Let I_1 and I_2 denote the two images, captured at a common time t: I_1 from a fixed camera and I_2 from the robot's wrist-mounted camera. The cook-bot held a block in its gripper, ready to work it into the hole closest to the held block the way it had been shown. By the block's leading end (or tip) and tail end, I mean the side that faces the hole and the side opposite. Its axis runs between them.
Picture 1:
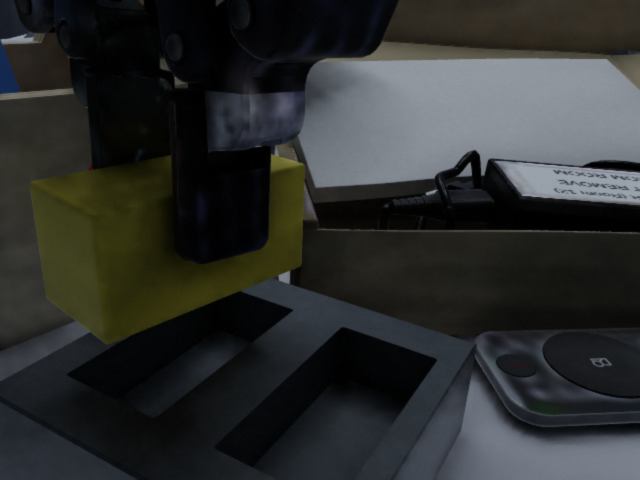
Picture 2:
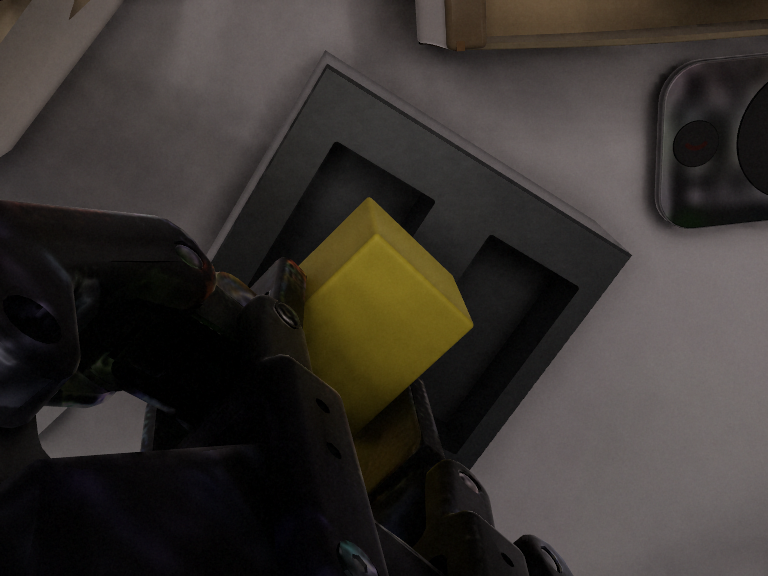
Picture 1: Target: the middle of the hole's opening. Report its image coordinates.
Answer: (191, 338)
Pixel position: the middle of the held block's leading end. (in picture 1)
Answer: (183, 281)
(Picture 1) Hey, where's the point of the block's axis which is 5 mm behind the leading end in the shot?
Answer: (182, 264)
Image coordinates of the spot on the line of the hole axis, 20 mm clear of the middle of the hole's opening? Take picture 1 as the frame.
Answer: (189, 274)
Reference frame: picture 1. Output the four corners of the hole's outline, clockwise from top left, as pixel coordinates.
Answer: (65, 374), (217, 283), (294, 309), (154, 418)
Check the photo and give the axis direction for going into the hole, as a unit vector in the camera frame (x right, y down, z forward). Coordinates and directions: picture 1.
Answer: [-0.05, 0.92, 0.40]
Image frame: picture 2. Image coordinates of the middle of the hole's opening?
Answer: (324, 269)
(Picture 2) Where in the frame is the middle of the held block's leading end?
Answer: (324, 321)
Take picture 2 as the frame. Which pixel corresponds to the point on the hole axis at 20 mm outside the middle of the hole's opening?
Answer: (326, 299)
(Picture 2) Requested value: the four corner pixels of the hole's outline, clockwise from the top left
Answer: (335, 140), (436, 201), (315, 383), (218, 334)
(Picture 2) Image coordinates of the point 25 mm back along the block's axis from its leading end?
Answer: (324, 369)
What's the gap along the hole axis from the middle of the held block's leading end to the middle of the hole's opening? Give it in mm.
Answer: 21 mm
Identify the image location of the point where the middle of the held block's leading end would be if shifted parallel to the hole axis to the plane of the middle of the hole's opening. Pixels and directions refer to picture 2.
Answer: (323, 289)
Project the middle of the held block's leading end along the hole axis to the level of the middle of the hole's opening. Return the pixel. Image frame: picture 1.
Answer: (186, 350)
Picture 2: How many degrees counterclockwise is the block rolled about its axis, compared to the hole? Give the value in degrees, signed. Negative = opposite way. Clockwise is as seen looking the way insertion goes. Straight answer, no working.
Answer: -13
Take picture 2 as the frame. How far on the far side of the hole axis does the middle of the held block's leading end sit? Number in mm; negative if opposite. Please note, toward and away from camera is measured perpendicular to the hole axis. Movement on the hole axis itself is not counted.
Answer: +6
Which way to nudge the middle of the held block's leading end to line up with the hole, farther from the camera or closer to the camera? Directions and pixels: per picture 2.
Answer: closer
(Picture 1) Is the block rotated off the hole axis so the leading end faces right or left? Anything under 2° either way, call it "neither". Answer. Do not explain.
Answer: neither
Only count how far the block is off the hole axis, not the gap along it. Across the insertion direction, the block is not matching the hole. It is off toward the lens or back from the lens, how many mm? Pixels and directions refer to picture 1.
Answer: Toward the lens, 5 mm.
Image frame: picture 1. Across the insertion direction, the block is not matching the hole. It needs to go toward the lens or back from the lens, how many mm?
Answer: Back from the lens, 5 mm.
